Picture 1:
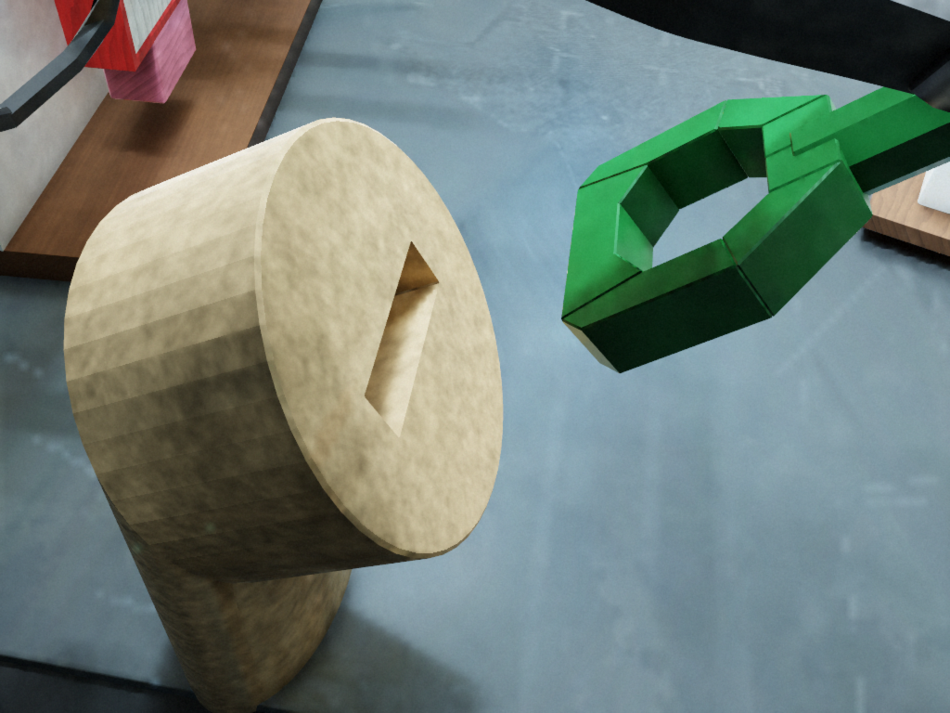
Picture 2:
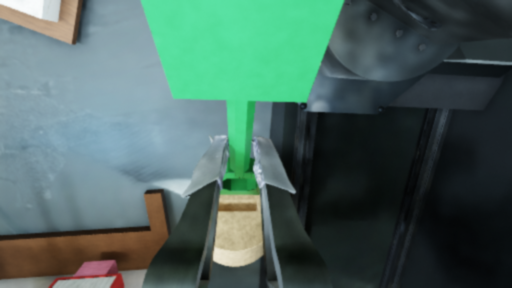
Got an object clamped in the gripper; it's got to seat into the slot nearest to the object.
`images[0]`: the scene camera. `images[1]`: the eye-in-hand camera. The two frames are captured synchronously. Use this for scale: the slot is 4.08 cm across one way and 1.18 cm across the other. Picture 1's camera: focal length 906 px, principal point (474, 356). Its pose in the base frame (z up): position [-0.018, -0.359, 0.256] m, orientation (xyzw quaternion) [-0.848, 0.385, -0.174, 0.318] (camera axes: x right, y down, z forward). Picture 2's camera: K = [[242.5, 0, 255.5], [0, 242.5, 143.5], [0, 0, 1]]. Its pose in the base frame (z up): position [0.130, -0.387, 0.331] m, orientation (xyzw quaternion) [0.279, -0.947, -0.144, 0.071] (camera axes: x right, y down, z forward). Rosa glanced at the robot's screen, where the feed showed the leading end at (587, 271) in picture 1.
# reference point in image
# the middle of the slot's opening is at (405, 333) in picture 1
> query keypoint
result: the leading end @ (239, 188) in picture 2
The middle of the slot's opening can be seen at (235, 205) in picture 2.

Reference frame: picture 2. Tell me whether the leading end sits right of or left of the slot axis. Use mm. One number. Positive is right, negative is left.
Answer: 2.8

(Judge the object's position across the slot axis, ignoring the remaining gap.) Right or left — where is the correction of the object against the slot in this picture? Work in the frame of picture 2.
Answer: Left

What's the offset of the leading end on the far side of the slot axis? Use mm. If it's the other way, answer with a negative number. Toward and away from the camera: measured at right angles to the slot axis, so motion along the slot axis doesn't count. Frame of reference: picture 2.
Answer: -5.2

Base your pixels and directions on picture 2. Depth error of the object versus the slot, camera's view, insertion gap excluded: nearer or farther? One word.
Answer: nearer

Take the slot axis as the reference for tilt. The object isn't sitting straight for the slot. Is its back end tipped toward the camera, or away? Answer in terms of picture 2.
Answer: Toward

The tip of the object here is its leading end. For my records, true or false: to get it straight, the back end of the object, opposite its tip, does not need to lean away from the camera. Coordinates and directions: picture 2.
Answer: False

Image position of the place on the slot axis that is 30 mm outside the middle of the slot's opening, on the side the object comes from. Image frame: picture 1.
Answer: (552, 294)

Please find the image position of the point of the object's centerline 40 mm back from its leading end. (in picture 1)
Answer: (829, 163)

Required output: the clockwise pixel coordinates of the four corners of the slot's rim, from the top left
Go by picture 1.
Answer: (411, 240), (439, 282), (399, 438), (364, 396)

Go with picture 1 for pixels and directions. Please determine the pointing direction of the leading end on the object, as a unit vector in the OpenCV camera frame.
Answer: [-0.78, 0.33, 0.54]

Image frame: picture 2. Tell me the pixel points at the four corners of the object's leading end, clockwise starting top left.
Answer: (217, 181), (260, 181), (261, 195), (216, 194)

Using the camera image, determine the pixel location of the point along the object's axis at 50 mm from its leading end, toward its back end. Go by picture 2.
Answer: (239, 159)

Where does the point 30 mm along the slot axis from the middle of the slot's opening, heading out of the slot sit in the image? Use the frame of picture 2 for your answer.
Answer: (235, 188)

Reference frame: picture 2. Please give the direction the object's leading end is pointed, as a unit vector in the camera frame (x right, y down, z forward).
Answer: [-0.07, 0.51, 0.86]

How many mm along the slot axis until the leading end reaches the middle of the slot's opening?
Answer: 38.8 mm

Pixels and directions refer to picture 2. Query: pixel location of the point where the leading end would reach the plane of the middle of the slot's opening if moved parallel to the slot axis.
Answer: (238, 210)

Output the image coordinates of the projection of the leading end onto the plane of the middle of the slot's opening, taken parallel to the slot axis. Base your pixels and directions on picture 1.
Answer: (388, 325)

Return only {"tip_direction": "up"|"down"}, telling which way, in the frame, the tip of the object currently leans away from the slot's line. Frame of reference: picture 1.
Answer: {"tip_direction": "down"}

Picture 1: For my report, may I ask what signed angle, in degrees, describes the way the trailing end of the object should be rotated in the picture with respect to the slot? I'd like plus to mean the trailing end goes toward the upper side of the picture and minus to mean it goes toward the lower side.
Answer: -8°
